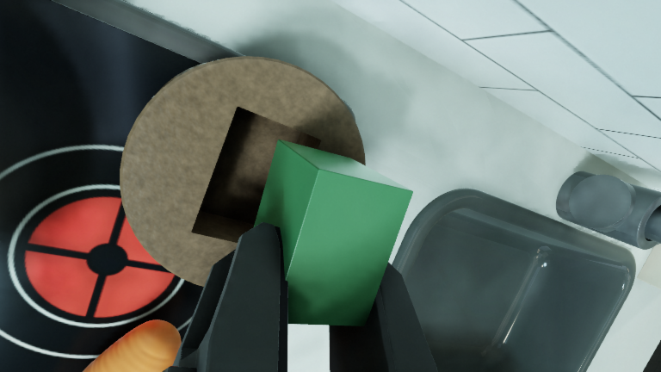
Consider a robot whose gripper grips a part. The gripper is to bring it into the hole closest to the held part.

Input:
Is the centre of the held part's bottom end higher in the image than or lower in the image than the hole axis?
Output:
lower
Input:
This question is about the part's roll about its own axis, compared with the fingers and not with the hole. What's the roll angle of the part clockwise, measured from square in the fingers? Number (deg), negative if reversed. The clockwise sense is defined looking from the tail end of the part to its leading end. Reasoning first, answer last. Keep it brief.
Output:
Across its leading end, its midline runs from [283, 257] to [316, 148]
Square in the fingers, that would run from [277, 256] to [323, 151]
So it's rolled about 7° anticlockwise
Answer: -7
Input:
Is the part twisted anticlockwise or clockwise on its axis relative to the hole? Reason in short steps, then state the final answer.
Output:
Across its leading end, its midline runs from [283, 257] to [316, 148]
Matched to the hole, that would run from [278, 256] to [321, 150]
So it's rolled about 6° anticlockwise
Answer: anticlockwise
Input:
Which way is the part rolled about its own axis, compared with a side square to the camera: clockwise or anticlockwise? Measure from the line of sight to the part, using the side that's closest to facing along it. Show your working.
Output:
Across its leading end, its midline runs from [283, 257] to [316, 148]
Square to the camera, that would run from [254, 244] to [343, 166]
So it's rolled about 35° anticlockwise
Answer: anticlockwise
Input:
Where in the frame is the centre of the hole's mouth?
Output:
[258, 184]
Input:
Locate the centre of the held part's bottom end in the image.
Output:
[299, 204]
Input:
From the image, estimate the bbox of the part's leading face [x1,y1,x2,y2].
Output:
[246, 138, 351, 261]
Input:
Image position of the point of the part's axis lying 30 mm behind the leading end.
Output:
[334, 244]
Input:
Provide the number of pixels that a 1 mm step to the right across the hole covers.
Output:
3.2
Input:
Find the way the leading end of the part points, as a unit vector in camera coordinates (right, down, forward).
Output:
[-0.37, -0.29, 0.88]
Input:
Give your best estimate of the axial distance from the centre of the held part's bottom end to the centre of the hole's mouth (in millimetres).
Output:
2.0 mm
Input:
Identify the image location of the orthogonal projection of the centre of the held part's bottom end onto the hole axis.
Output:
[259, 186]
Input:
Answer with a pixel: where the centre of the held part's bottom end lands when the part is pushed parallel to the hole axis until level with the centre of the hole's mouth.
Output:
[297, 202]
